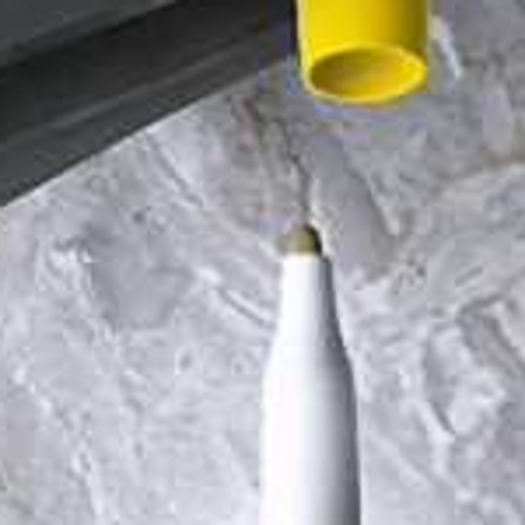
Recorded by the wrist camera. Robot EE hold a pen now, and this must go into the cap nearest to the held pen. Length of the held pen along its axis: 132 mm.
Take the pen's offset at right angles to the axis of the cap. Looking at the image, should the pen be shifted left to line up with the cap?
No
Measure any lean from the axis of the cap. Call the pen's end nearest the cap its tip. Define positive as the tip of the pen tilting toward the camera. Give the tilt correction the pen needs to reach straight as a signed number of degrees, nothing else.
-12
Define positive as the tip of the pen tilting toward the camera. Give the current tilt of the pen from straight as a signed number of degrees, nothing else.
12
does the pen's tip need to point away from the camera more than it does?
yes
